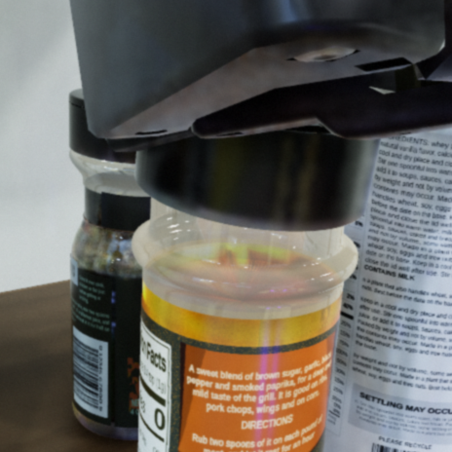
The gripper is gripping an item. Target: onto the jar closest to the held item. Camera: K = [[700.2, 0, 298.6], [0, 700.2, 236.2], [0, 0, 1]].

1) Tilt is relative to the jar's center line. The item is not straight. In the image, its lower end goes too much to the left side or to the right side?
left
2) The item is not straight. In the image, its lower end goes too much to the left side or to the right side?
left
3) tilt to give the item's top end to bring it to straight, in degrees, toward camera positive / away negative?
-3°
